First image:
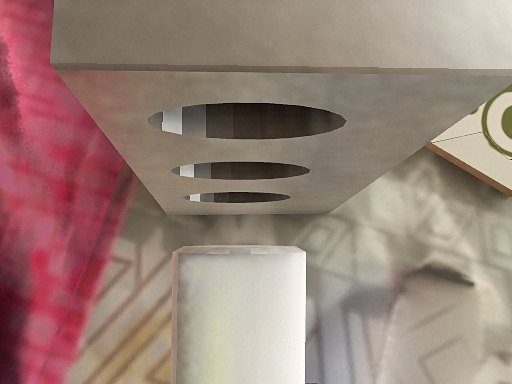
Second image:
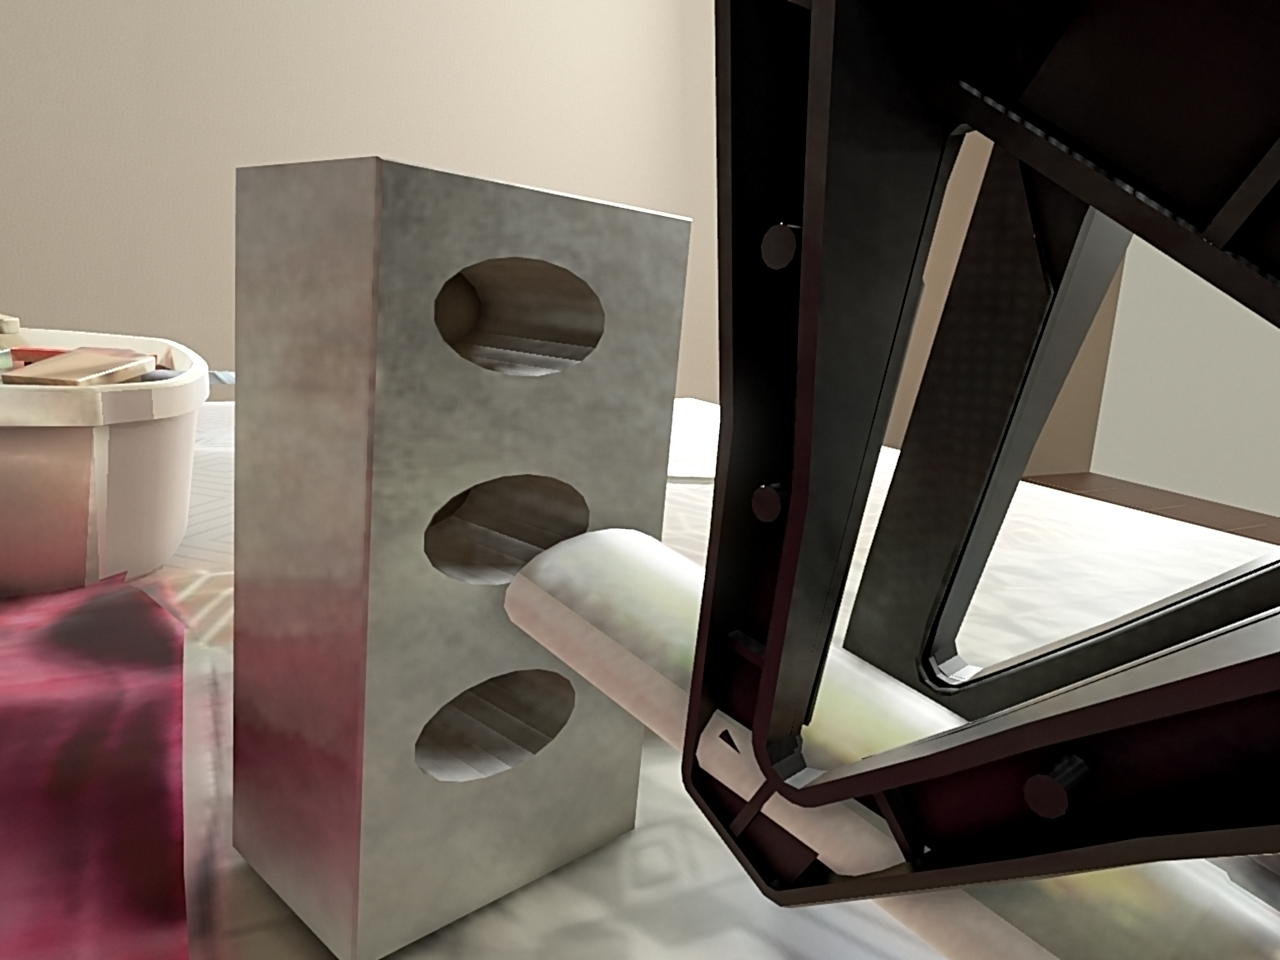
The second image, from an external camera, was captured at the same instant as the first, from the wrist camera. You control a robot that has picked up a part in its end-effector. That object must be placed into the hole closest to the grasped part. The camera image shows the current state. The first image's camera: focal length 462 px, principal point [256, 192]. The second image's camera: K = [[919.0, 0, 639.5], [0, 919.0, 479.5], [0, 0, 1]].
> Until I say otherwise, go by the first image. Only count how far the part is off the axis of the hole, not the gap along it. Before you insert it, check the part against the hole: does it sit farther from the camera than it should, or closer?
Farther

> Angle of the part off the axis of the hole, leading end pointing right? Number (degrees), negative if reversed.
1

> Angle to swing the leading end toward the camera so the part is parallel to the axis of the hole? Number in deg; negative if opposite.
-10

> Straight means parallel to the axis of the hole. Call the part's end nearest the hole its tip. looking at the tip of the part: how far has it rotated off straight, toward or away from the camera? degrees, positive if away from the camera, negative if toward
-10°
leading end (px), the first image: [240, 245]
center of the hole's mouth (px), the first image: [241, 171]
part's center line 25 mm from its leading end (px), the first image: [238, 378]
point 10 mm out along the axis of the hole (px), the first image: [241, 223]
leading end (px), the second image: [584, 576]
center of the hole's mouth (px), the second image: [513, 529]
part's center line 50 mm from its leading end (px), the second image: [977, 837]
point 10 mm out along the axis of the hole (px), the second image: [566, 548]
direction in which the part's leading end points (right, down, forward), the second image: [-0.68, -0.36, 0.63]
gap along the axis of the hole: 1.38 cm
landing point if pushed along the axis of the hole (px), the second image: [510, 548]
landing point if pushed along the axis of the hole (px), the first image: [239, 174]
